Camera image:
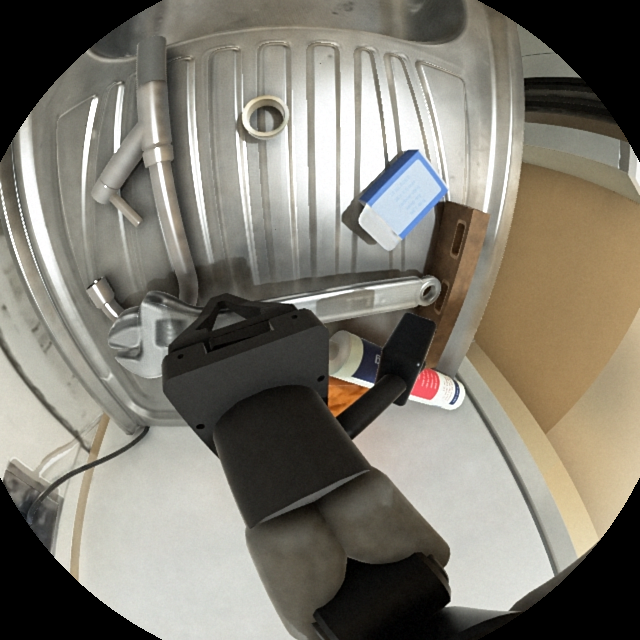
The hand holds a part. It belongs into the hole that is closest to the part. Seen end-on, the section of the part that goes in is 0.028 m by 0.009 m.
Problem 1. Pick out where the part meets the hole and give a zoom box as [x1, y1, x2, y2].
[350, 230, 480, 360]
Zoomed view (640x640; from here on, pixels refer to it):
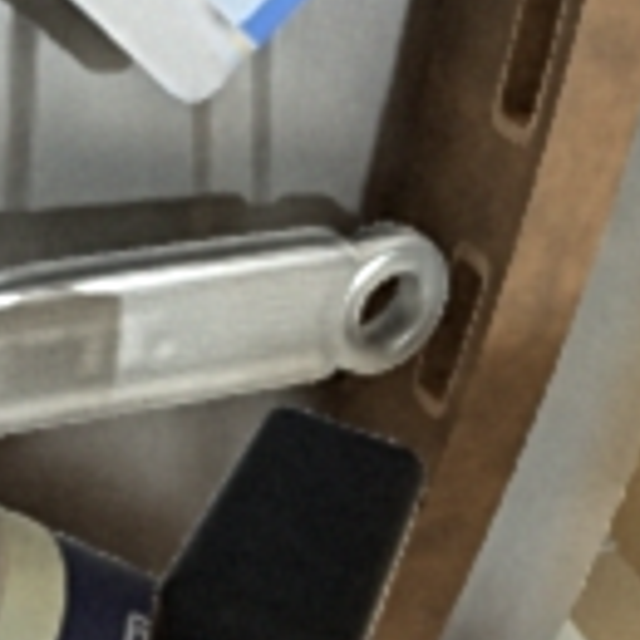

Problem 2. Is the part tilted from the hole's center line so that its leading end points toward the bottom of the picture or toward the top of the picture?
up

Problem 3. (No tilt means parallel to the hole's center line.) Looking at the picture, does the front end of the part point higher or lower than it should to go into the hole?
higher

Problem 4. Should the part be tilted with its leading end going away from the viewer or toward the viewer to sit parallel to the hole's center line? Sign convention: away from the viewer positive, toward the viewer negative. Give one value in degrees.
-1.7

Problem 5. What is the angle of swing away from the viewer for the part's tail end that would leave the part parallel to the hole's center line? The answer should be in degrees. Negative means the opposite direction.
1.7
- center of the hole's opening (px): (449, 330)
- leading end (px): (436, 290)
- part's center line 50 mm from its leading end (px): (218, 324)
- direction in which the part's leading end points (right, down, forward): [0.97, -0.17, 0.19]
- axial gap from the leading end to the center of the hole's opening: 1.9 mm
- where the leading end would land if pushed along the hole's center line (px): (443, 290)
